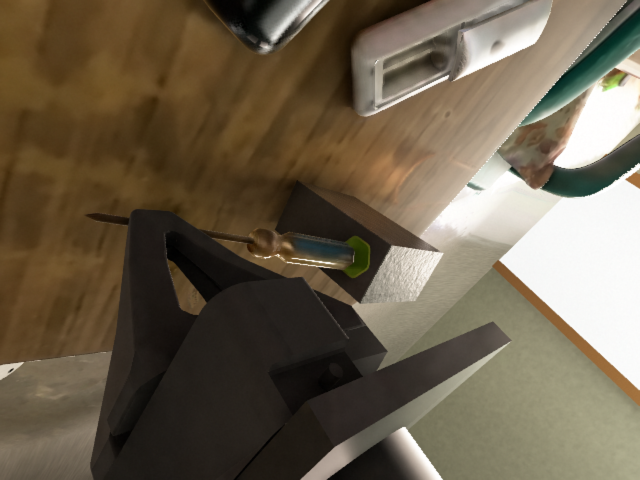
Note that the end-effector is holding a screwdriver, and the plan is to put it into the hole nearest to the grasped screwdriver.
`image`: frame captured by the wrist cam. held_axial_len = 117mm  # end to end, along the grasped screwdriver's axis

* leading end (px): [348, 256]
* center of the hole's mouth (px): [354, 256]
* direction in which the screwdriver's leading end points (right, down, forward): [0.75, 0.14, 0.64]
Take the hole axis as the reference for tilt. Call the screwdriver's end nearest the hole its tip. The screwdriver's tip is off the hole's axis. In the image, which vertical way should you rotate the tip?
Up
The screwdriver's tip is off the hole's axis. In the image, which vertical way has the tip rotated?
Down
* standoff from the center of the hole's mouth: 2.2 mm
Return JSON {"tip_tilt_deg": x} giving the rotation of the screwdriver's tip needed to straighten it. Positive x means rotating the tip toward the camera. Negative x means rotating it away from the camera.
{"tip_tilt_deg": -8}
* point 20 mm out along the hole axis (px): [328, 254]
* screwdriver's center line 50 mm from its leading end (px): [264, 243]
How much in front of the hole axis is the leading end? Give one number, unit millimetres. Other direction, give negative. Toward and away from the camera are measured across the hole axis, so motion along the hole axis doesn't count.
-1.7
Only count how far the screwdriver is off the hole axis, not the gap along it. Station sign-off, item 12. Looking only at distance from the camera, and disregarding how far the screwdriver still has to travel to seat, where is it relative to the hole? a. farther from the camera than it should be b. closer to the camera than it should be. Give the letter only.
a
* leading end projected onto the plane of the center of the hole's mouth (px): [351, 256]
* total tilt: 8°
